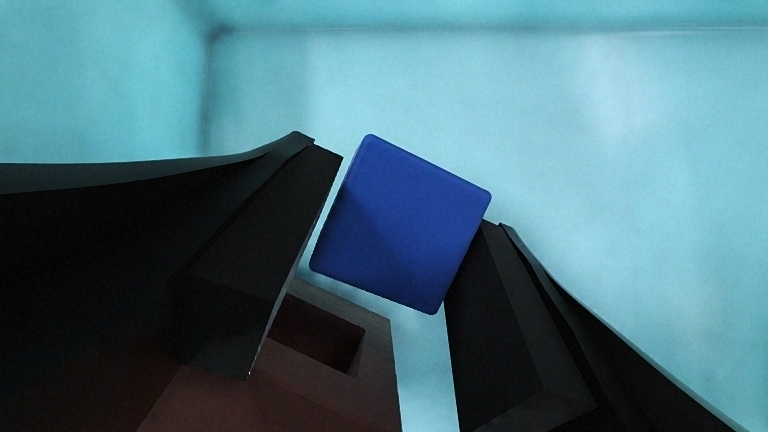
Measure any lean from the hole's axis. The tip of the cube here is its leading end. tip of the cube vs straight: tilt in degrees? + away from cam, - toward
+9°
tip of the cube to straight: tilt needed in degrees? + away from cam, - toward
-9°
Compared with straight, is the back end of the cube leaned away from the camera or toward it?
Toward the camera
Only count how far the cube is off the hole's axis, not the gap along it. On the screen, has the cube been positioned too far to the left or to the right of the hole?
It has been positioned too far to the right.
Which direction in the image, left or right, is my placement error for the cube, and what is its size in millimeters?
Right, 10.7 mm
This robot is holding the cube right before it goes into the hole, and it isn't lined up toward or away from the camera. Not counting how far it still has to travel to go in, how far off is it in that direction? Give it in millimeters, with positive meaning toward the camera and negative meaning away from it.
+2.2 mm
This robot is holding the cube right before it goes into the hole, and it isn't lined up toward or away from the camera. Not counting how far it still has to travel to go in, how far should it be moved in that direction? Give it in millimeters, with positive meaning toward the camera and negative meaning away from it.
-2.2 mm
